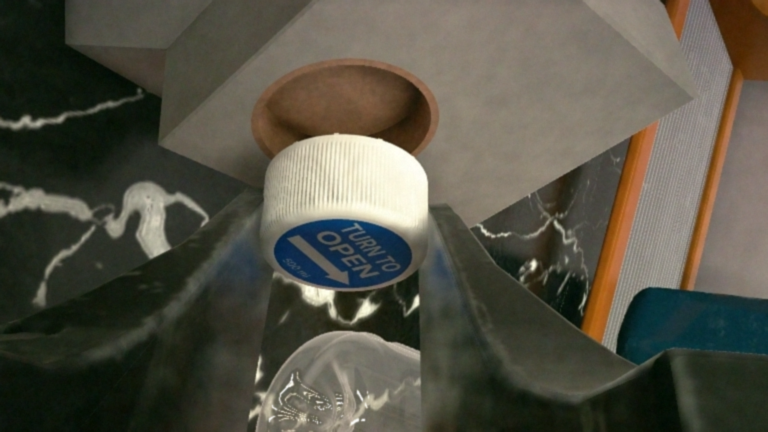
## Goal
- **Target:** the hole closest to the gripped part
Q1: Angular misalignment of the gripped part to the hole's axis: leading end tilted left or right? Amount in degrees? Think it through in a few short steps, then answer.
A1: Leading end at (346, 183)
10 mm back along its center line: (344, 228)
If it were straight, that would be at (350, 228)
The difference has a component of 5.5 px left
At about 5.53 px/mm, that's 5.5 / 5.53 = 1.0 mm
Its tail end leans asin(1.0 / 10) = 6° that way, so its leading end points right
Answer: Right, 6°
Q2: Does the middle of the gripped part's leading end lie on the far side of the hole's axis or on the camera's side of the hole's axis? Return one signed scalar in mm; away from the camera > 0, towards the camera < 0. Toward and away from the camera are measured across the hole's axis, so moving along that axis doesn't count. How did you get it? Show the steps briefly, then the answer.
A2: Leading end at (346, 183), hole at (345, 125)
Gap along the axis ≈ 6.4 mm
Pushed straight in, it lands at (344, 156)
Its miss has a component of 31.2 px away from the camera
Scale that way ≈ 3.34 px/mm
Offset = 31.2 / 3.34 = 9.3 mm
Answer: 9.3
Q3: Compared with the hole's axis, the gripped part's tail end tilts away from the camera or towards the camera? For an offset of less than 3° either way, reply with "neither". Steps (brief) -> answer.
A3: If it were straight, the gripped part would be seen about 54° from end-on
It's seen about 55° from end-on
Its tail end leans 55 - 54 = 1° away from the camera, so its leading end points towards the camera
Answer: neither
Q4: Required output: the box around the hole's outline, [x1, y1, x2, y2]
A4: [259, 64, 431, 175]
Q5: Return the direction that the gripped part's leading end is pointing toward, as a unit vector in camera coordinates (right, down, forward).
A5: [0.02, -0.84, 0.54]
